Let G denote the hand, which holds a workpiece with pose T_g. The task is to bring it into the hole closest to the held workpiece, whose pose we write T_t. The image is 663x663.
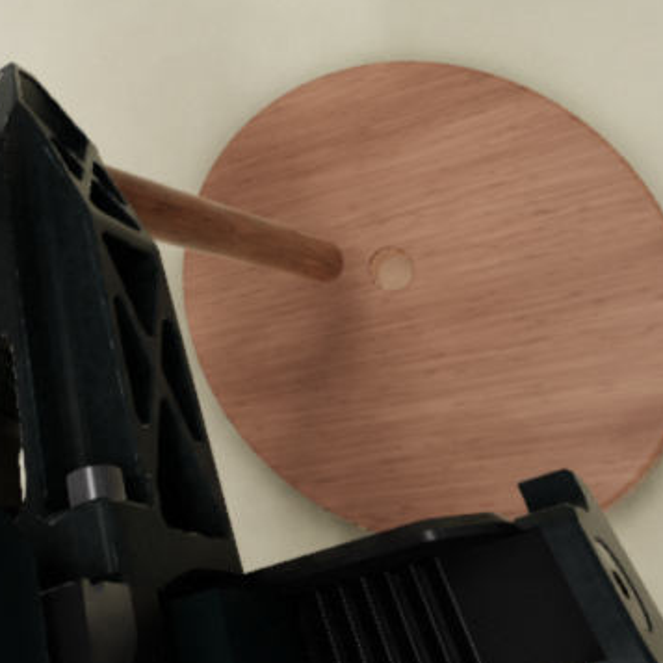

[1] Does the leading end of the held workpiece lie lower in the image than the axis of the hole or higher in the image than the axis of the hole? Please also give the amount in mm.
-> Lower, 4.4 mm
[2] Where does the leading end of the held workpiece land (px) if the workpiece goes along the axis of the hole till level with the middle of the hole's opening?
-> x=361, y=288
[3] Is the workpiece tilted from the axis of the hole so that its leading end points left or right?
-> Right
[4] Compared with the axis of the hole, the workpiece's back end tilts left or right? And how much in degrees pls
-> Left, 5 degrees
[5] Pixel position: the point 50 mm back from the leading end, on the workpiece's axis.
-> x=245, y=238
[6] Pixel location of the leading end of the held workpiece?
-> x=323, y=260
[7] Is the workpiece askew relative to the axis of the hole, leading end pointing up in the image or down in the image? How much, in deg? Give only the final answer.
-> Up, 7 degrees
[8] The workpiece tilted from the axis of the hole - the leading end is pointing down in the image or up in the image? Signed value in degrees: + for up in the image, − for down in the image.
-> 7
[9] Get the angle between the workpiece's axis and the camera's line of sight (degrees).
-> 22 degrees
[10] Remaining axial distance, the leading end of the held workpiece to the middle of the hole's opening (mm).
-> 35.7 mm
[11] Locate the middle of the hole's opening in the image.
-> x=390, y=268
